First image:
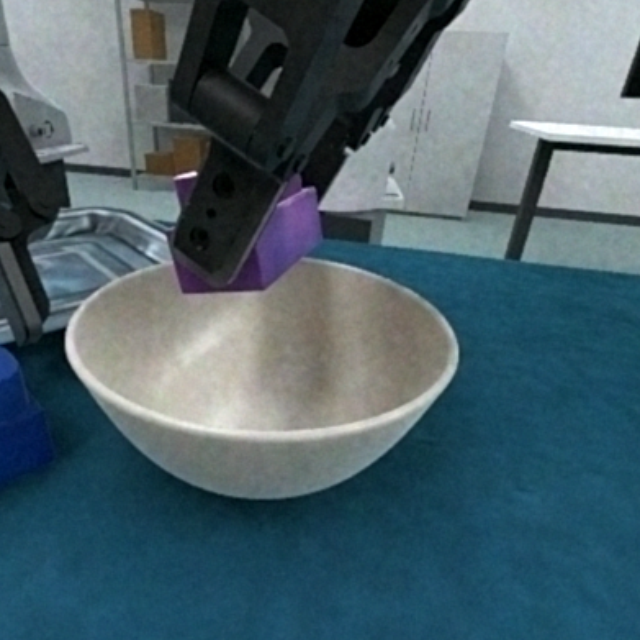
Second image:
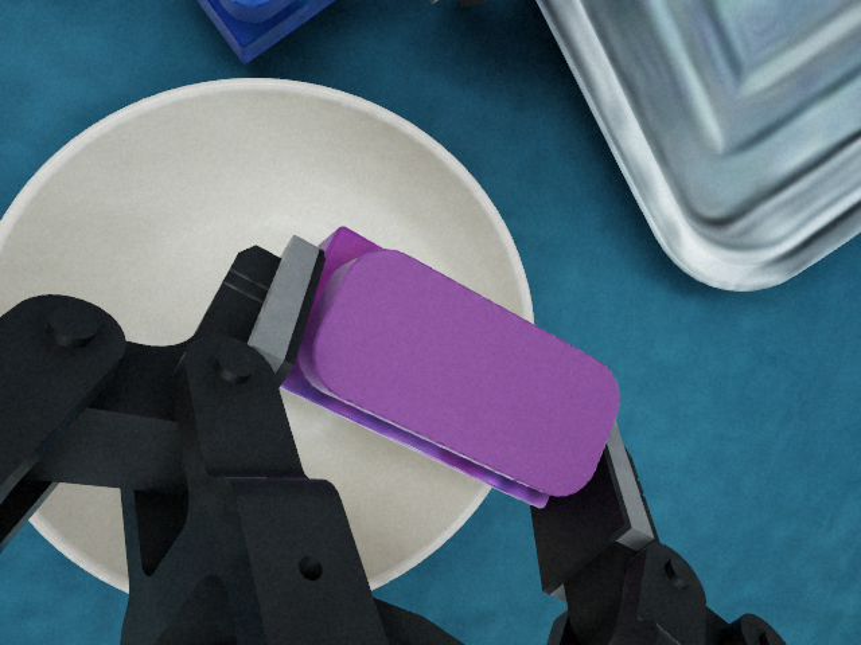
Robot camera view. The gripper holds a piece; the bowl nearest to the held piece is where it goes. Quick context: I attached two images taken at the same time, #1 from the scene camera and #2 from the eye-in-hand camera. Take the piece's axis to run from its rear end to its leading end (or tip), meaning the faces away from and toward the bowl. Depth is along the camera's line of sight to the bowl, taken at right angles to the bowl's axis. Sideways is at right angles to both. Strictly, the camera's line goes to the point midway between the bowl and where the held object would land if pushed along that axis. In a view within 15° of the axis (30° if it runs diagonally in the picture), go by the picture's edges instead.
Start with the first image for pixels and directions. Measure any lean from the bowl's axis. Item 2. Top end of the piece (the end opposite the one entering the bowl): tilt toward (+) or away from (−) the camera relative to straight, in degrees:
-6°

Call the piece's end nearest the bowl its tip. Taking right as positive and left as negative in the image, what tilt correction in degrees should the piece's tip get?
-13°

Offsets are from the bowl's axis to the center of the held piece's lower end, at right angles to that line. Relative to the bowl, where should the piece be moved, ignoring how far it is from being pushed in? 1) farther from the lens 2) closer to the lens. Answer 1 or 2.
2

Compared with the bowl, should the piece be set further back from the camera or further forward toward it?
Further forward

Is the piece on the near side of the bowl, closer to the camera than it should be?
No

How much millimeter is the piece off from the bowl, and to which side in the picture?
2 mm to the left
